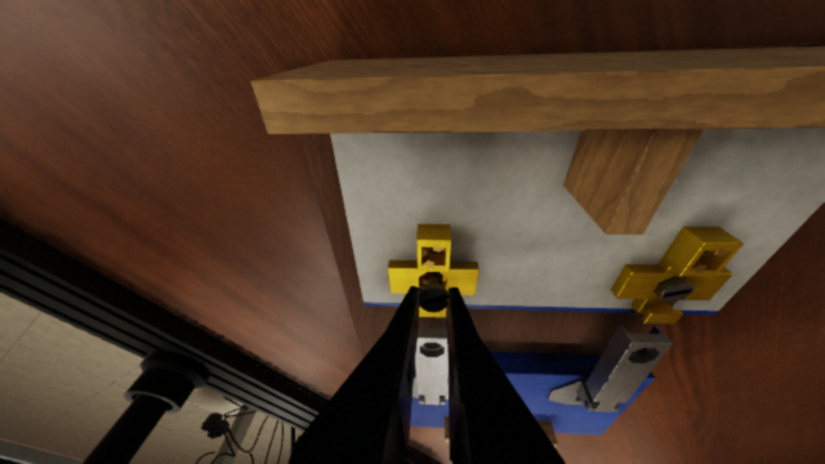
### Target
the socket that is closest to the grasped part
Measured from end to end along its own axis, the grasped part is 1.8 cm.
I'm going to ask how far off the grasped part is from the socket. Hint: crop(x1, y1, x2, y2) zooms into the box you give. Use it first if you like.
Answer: crop(370, 200, 500, 330)
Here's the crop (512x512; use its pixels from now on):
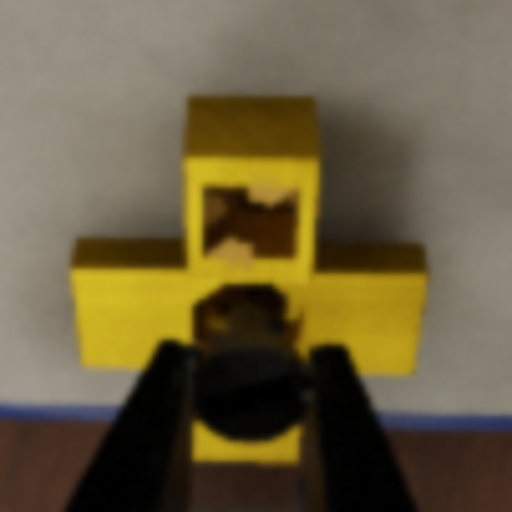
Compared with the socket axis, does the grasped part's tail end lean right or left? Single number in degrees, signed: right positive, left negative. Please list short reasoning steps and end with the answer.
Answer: Leading end at (246, 316)
10 mm back along its center line: (248, 357)
If it were straight, that would be at (247, 371)
The difference has a component of 1.4 px right
At about 7.75 px/mm, that's 1.4 / 7.75 = 0.2 mm
Its tail end leans asin(0.2 / 10) = 1° that way, so its leading end points left
=> 1
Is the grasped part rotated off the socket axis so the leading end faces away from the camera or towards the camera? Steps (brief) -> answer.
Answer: If it were straight, the grasped part would be seen about 46° from end-on
It's seen about 32° from end-on
Its tail end leans 46 - 32 = 14° towards the camera, so its leading end points away from the camera
=> away
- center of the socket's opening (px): (247, 323)
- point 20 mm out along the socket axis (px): (247, 441)
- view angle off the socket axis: 46°
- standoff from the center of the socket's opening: 0.5 mm
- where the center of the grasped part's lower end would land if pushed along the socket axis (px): (246, 313)
